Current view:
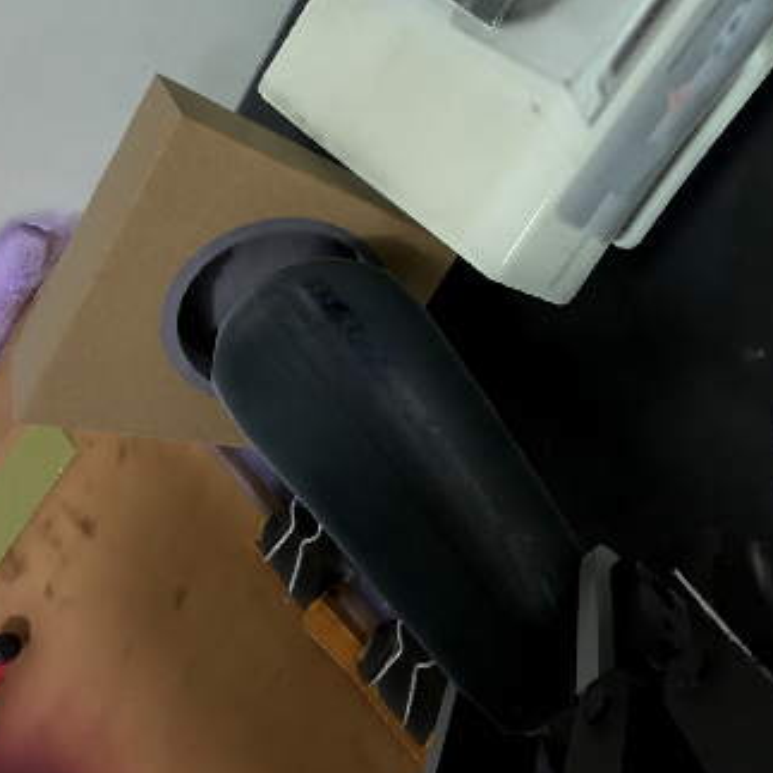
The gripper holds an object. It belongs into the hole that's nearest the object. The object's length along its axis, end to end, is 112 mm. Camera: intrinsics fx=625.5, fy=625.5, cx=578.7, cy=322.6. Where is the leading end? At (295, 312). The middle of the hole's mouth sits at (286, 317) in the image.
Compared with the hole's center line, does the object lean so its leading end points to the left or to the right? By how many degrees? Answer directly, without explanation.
Left, 5.5°
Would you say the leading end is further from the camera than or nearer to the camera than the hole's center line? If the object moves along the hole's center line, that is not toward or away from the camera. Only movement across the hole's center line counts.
Nearer
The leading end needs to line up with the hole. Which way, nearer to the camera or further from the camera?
Further
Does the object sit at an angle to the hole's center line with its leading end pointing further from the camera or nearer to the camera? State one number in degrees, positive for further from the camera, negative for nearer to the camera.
-22.2
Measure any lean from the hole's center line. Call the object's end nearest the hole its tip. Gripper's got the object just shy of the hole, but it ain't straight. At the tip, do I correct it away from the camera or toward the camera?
Away
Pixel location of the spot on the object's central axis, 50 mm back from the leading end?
(406, 459)
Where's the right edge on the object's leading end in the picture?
(365, 272)
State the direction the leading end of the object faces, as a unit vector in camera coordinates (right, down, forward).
[-0.65, -0.70, 0.29]
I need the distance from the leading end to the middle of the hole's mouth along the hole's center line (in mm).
11.4 mm
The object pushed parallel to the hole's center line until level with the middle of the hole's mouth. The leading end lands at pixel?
(283, 291)
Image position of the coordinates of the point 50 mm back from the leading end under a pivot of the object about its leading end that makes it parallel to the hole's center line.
(366, 433)
